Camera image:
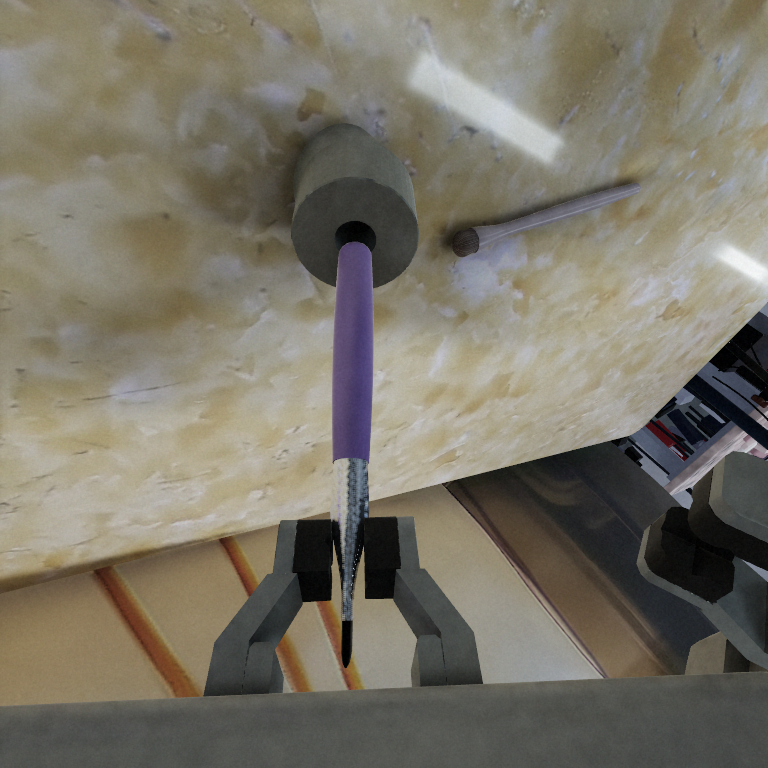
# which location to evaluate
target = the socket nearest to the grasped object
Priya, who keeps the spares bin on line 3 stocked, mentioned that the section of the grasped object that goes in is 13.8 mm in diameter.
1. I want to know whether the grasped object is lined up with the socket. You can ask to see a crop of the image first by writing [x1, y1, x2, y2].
[230, 180, 430, 380]
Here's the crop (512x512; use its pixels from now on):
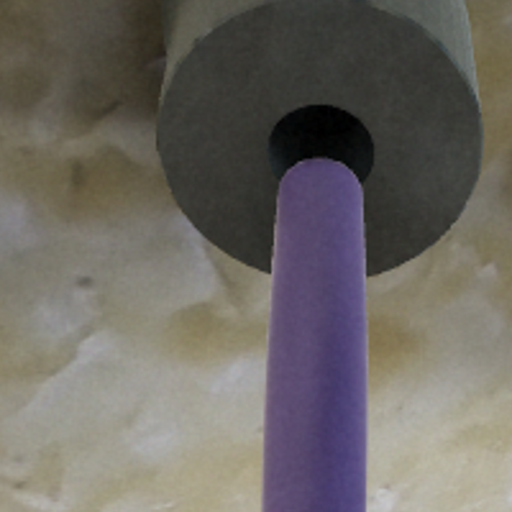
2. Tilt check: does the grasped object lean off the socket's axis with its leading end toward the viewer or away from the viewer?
toward
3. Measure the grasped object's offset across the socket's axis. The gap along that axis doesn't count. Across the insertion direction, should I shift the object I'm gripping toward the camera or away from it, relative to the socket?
I should shift it away from the camera.
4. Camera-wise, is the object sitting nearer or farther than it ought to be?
nearer
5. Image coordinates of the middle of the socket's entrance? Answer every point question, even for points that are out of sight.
[320, 153]
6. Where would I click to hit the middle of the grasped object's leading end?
[320, 170]
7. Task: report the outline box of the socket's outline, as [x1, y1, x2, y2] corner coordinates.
[267, 104, 374, 199]
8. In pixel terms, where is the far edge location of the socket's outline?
[319, 199]
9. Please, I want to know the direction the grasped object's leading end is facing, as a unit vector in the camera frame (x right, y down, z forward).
[-0.01, -0.91, 0.42]
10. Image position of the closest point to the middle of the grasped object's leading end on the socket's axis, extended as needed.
[319, 195]
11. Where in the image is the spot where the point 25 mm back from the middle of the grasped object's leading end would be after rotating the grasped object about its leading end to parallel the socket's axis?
[318, 272]
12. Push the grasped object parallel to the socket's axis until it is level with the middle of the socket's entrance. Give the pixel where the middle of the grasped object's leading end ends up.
[322, 128]
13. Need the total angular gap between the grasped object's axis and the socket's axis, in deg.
16°
